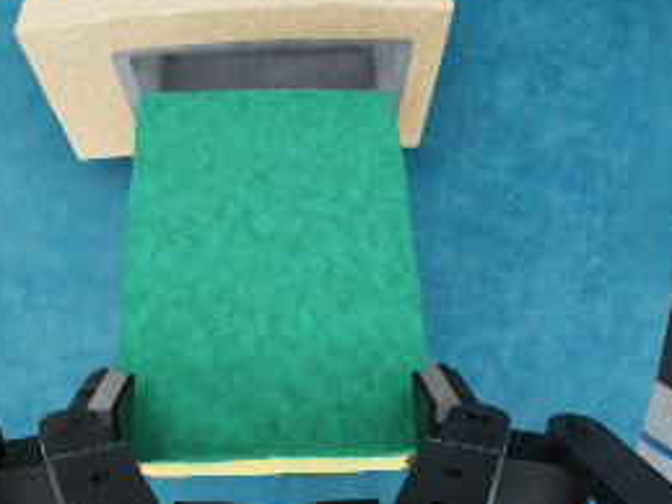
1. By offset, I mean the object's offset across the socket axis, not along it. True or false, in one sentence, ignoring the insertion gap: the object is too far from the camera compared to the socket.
True, it is too far from the camera.
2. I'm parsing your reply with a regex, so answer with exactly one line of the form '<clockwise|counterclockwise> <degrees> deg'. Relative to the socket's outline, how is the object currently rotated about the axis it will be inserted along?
clockwise 3 deg
